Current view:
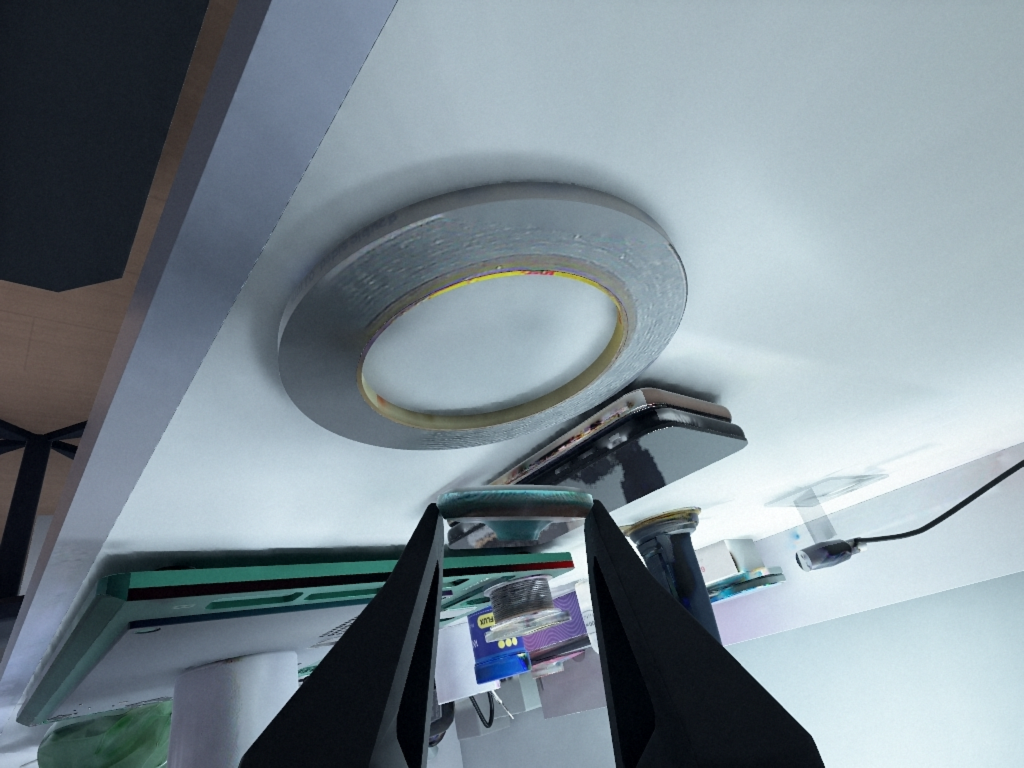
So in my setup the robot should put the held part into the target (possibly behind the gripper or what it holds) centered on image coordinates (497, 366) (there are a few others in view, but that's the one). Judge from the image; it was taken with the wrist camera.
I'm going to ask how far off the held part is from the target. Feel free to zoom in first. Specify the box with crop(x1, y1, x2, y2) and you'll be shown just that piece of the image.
crop(260, 240, 690, 670)
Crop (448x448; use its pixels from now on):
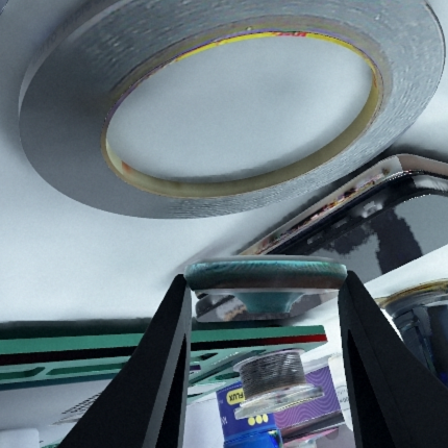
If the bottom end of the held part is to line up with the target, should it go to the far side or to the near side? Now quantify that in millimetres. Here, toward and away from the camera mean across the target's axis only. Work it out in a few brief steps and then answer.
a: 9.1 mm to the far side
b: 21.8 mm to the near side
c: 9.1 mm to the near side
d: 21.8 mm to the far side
Leading end at (265, 259), target at (247, 132)
Gap along the axis ≈ 35.2 mm
Pushed straight in, it lands at (238, 150)
Its miss has a component of 15.7 px to the far side
Scale that way ≈ 1.72 px/mm
Offset = 15.7 / 1.72 = 9.1 mm
So: c
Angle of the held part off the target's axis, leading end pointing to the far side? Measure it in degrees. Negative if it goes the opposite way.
-13
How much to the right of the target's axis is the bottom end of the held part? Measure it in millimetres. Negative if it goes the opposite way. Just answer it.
-4.0
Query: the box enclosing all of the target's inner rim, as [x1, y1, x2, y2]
[106, 36, 378, 197]
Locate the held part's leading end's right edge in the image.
(341, 259)
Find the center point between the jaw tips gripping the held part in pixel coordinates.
(265, 286)
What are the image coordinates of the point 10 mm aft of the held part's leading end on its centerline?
(265, 297)
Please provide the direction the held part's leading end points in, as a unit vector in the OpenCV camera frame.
[-0.01, -0.96, 0.28]
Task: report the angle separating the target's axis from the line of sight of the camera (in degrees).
58 degrees
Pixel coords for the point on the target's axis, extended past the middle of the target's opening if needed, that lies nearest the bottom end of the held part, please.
(277, 245)
